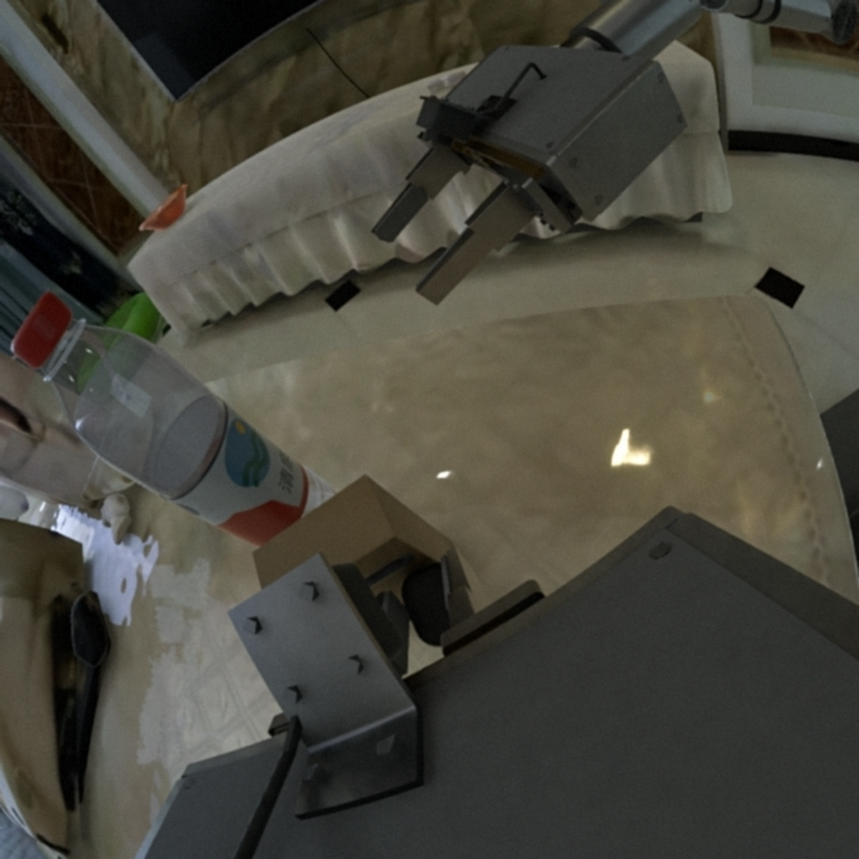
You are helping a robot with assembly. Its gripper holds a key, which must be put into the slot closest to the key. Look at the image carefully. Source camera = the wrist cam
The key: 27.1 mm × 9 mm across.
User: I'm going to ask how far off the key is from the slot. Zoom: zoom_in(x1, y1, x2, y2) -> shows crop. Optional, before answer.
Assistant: zoom_in(310, 470, 510, 670)
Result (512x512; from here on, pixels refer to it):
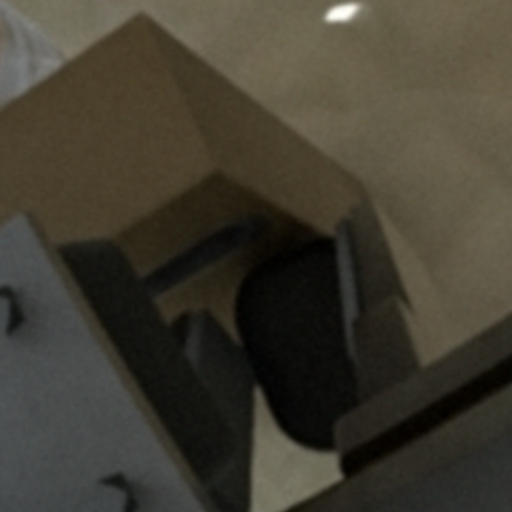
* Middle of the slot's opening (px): (177, 270)
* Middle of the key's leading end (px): (289, 252)
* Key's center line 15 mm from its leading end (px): (322, 328)

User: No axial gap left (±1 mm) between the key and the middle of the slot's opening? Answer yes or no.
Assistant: Yes
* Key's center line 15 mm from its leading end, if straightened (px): (327, 325)
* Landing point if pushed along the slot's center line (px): (287, 249)

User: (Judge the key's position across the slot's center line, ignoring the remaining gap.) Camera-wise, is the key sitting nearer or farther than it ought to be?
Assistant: farther

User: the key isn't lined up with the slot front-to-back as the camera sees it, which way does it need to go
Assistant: forward, toward the camera

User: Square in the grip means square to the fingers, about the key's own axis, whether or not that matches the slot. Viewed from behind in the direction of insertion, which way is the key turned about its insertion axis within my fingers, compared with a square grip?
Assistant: Clockwise

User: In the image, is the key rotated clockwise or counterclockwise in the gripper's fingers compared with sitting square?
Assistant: clockwise

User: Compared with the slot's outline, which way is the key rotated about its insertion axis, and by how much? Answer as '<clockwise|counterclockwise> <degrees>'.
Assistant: clockwise 11.4

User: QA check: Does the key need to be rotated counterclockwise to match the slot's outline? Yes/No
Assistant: Yes

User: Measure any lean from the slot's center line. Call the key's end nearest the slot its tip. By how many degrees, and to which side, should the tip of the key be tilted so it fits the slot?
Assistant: 3.5° to the left

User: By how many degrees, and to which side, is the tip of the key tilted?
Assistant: 3.5° to the right
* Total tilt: 3.5°
